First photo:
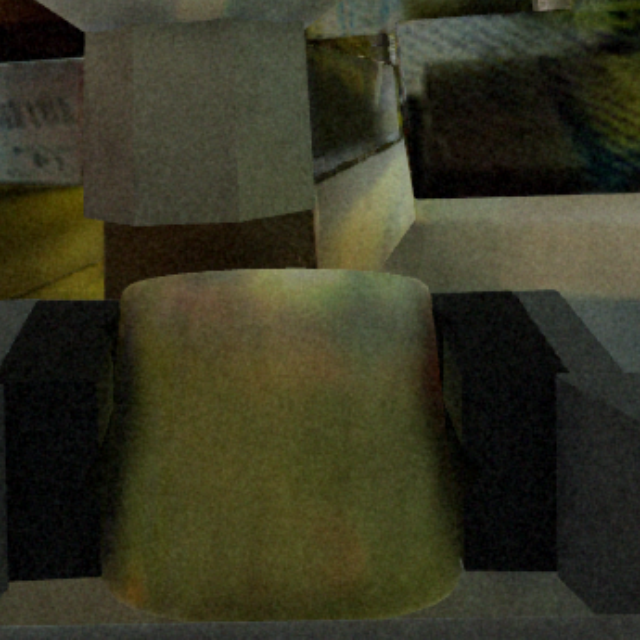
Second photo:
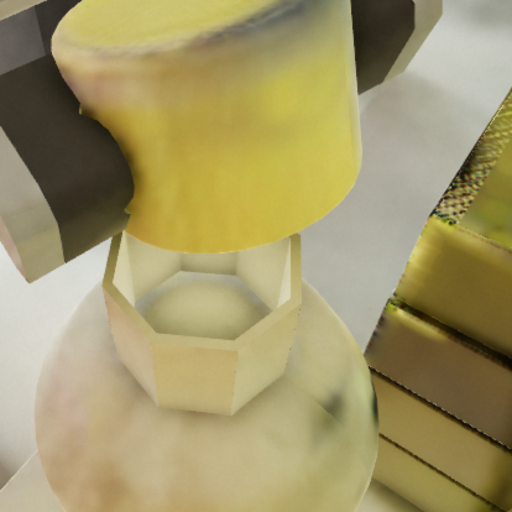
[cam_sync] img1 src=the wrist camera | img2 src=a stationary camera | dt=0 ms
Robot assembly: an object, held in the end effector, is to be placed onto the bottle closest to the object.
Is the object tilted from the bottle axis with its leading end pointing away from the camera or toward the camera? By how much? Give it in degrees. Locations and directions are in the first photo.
18 deg away

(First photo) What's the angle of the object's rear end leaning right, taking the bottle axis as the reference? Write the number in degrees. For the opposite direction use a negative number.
-2

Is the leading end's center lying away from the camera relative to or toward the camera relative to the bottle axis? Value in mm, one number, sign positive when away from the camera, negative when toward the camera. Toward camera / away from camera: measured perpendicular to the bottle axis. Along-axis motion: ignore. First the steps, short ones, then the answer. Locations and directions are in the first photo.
The first photo: leading end at (274, 285), bottle at (205, 206)
The second photo: leading end at (229, 174), bottle at (202, 259)
Let g be the gap along the axis, d the offset away from the first photo's camera, and s the offset to the right in the first photo
s ≈ 7.7 mm
In the first photo it looks 8.7 mm out along the axis: 0.99 g - 0.12 d = 8.7
In the second photo it looks 11.5 mm out along the axis: 0.57 g - 0.67 d + 0.47 s = 11.5
Solving: g = 8.2 mm, d = -4.8 mm
Answer: -4.8
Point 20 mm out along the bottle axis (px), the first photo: (210, 393)
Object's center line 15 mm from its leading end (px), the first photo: (278, 450)
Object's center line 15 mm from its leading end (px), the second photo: (207, 73)
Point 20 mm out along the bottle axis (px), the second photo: (203, 157)
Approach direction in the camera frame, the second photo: [0.08, 0.62, 0.78]
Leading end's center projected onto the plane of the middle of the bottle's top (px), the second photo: (227, 212)
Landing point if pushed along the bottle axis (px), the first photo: (270, 208)

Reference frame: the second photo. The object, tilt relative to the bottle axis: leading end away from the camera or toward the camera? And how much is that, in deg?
13 deg toward

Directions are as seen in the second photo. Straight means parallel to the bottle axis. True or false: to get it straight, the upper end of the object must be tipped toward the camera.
True
